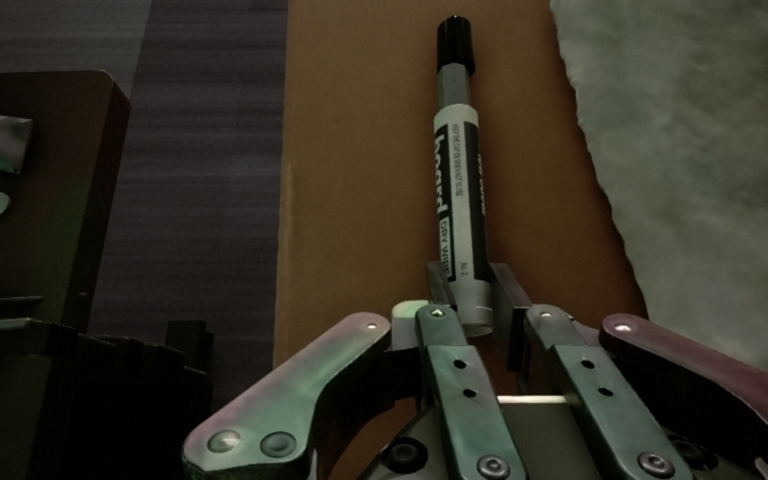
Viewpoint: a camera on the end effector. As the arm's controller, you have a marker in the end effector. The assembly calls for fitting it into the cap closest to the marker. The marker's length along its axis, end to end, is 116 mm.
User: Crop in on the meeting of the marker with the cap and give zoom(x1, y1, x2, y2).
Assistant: zoom(390, 40, 510, 160)
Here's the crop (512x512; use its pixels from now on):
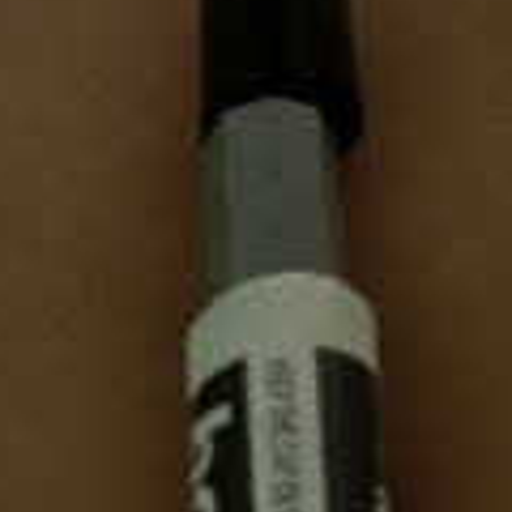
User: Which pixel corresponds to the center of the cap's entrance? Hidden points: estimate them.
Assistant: (282, 132)
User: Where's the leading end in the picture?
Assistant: (268, 144)
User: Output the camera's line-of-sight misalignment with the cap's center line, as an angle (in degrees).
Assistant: 48
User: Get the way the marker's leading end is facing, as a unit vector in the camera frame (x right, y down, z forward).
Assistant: [0.01, -0.91, 0.40]
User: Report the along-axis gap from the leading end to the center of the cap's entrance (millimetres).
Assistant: 3.3
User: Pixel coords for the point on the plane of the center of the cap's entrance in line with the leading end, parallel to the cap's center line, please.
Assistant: (267, 119)
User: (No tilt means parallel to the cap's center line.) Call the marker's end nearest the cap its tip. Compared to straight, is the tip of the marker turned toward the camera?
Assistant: No
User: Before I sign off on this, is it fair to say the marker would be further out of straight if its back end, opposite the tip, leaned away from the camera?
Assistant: No
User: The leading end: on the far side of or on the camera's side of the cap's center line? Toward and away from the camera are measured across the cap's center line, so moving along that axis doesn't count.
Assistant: camera's side
